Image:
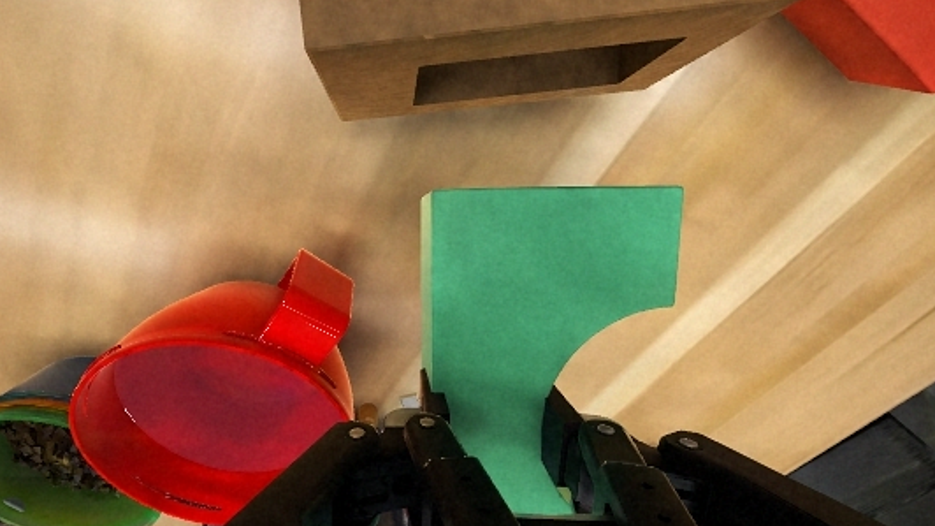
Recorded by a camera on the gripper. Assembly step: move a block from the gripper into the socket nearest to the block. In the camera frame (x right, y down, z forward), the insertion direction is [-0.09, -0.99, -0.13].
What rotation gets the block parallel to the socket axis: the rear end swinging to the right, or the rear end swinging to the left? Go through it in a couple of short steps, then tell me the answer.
Leading end at (536, 190)
50 mm back along its center line: (531, 335)
If it were straight, that would be at (543, 335)
The difference has a component of 11.9 px to the left
At about 3.01 px/mm, that's 11.9 / 3.01 = 4.0 mm
Its rear end leans asin(4.0 / 50) = 5° that way, so its leading end points to the right
So: right
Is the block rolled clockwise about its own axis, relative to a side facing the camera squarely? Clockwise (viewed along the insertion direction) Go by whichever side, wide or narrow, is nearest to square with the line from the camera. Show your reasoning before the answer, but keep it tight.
Across its leading end, its midline runs from (425, 192) to (647, 188)
Square to the camera, that would run from (427, 194) to (663, 185)
So it's rolled about 19° clockwise
So: yes
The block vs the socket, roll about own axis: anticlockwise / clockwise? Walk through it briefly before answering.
Across its leading end, its midline runs from (425, 192) to (647, 188)
Matched to the socket, that would run from (425, 192) to (649, 188)
So it's rolled about 2° clockwise
So: clockwise
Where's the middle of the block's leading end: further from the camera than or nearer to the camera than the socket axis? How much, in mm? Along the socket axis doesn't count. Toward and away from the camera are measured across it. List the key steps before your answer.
Leading end at (536, 190), socket at (530, 76)
Gap along the axis ≈ 36.8 mm
Pushed straight in, it lands at (530, 74)
Its miss has a component of 1.6 px nearer to the camera
Scale that way ≈ 0.92 px/mm
Offset = 1.6 / 0.92 = 1.7 mm
So: nearer, 1.7 mm
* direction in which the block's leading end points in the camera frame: [-0.02, -0.99, -0.15]
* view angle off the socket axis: 74 degrees
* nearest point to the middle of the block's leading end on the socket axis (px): (536, 190)
